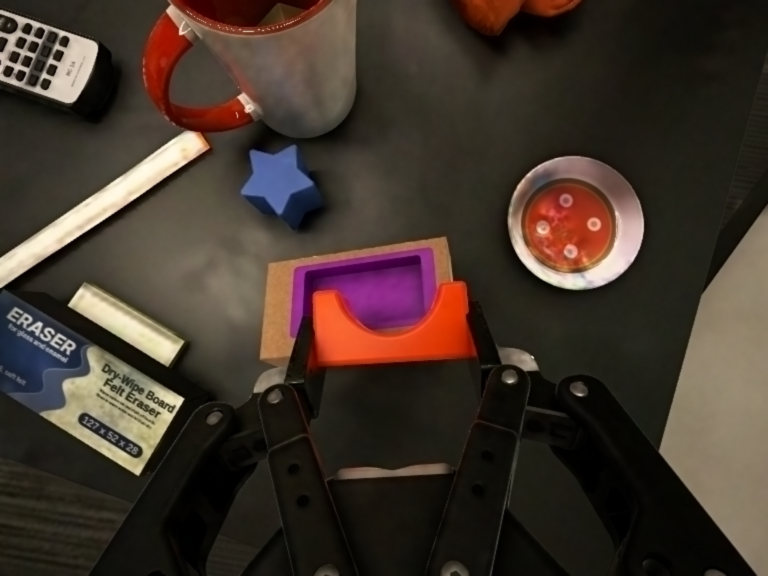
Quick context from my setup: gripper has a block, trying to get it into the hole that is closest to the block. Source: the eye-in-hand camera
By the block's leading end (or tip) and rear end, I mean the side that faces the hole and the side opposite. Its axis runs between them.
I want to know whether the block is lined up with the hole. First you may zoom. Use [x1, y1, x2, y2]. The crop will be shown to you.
[210, 130, 560, 480]
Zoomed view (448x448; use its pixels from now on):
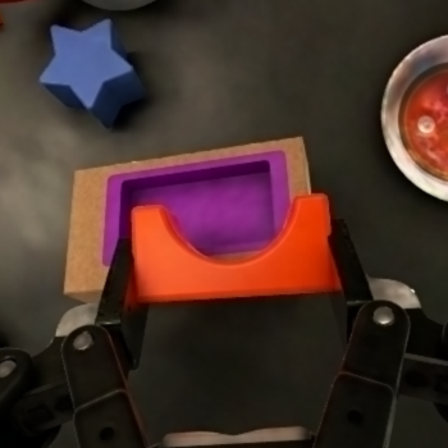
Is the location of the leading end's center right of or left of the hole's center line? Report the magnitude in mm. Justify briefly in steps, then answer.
Leading end at [234, 252], hole at [193, 208]
Gap along the axis ≈ 14.5 mm
Pushed straight in, it lands at [243, 263]
Its miss has a component of 50.5 px right
Scale that way ≈ 2.43 px/mm
Offset = 50.5 / 2.43 = 20.8 mm
Answer: 20.8 mm right
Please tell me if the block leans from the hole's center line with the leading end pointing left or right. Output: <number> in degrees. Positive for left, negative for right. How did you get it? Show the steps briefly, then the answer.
Leading end at [234, 252]
20 mm back along its center line: [232, 249]
If it were straight, that would be at [220, 235]
The difference has a component of 10.8 px right
At about 3.03 px/mm, that's 10.8 / 3.03 = 3.6 mm
Its rear end leans asin(3.6 / 20) = 10° that way, so its leading end points left
Answer: +10
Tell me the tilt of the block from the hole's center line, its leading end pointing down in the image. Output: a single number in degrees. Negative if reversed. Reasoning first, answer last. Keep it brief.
Leading end at [234, 252]
20 mm back along its center line: [232, 249]
If it were straight, that would be at [220, 235]
The difference has a component of 13.8 px down in the image
At about 2.98 px/mm, that's 13.8 / 2.98 = 4.6 mm
Its rear end leans asin(4.6 / 20) = 13° that way, so its leading end points up in the image
Answer: -13
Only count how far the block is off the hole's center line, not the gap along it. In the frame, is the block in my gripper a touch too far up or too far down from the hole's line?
down
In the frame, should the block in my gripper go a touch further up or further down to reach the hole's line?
up
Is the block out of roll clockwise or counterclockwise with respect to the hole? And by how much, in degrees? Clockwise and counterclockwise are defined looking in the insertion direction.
1° clockwise
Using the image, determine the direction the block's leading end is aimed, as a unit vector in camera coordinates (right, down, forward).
[0.06, 0.15, 0.99]
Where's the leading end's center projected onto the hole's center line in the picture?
[182, 195]
